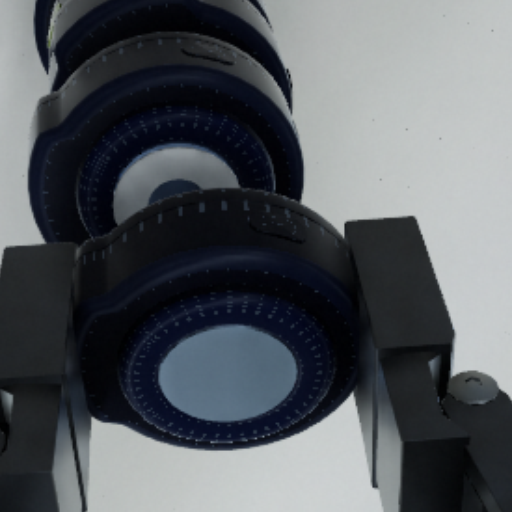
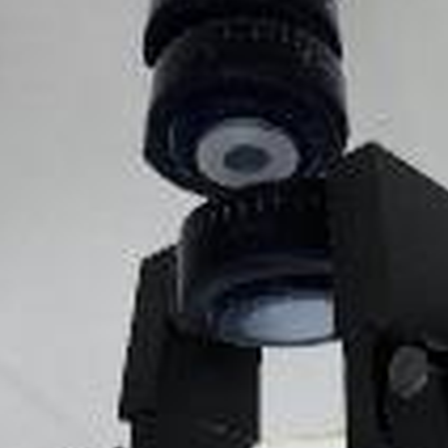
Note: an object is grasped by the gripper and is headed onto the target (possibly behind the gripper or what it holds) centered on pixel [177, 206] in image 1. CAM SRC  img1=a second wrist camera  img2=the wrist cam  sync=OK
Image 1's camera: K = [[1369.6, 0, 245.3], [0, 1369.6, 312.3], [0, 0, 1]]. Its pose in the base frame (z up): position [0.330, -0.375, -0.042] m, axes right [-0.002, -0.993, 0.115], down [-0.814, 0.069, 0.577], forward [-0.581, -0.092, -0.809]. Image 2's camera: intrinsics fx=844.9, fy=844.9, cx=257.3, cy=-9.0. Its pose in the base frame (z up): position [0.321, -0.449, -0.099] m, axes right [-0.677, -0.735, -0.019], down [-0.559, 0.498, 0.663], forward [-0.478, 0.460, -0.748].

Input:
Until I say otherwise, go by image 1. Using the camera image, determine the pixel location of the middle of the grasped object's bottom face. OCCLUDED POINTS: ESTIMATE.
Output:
(212, 292)
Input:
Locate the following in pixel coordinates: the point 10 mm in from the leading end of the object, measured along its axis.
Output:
(218, 361)
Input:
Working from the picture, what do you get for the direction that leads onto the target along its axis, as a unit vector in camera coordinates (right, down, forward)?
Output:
[-0.11, -0.58, 0.81]
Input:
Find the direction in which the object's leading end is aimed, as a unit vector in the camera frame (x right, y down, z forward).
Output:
[-0.07, -0.70, 0.71]
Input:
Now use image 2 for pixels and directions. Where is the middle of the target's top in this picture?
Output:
(247, 160)
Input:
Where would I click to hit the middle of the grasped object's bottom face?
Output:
(285, 230)
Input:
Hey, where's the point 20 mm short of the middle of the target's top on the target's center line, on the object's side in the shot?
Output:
(242, 293)
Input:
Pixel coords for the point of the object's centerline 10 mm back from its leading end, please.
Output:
(291, 306)
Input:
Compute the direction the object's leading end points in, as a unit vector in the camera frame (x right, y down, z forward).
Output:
[-0.05, -0.76, 0.64]
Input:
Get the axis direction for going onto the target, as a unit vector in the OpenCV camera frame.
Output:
[0.02, -0.66, 0.75]
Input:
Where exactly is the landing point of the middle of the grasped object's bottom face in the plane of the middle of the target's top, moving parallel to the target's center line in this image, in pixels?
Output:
(285, 168)
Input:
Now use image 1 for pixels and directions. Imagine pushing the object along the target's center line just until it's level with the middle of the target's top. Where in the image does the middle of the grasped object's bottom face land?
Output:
(204, 242)
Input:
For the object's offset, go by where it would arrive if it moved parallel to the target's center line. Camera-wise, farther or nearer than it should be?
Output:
Farther
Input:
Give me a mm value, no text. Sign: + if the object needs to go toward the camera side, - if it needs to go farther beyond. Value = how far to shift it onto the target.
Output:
5.2
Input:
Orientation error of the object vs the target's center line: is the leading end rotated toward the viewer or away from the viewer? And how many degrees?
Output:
9° toward
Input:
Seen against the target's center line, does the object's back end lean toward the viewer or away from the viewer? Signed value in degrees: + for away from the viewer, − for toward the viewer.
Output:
9
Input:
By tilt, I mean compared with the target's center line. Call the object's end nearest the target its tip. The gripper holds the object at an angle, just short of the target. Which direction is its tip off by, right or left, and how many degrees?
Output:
Right, 4 degrees
